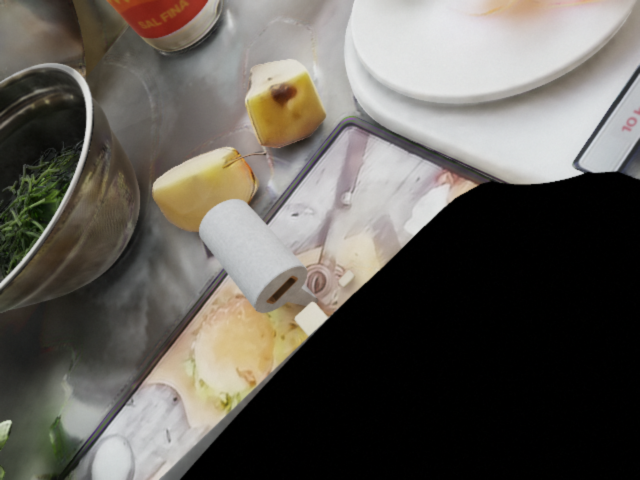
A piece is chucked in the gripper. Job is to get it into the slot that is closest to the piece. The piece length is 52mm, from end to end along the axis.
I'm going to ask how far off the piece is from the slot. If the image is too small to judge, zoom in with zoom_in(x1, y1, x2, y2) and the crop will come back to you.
zoom_in(240, 240, 340, 340)
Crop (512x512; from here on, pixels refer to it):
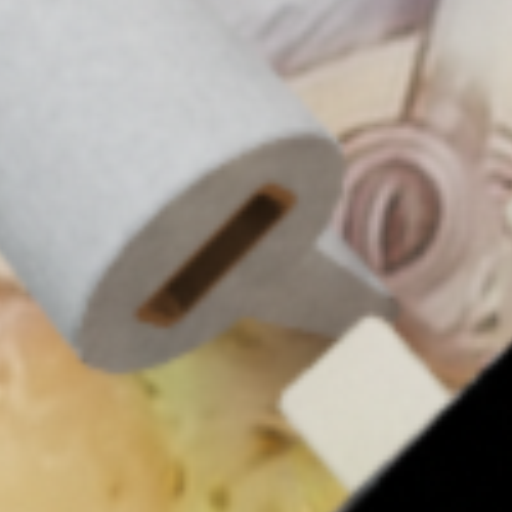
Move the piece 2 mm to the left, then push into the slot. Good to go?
Yes. It's already straight, so go ahead.
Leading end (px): (327, 357)
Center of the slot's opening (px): (218, 256)
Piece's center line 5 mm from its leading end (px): (362, 400)
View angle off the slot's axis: 65°
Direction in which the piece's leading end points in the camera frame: [-0.63, -0.64, 0.44]
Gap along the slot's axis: 14 mm
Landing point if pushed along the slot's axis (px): (232, 245)
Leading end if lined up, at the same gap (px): (312, 369)
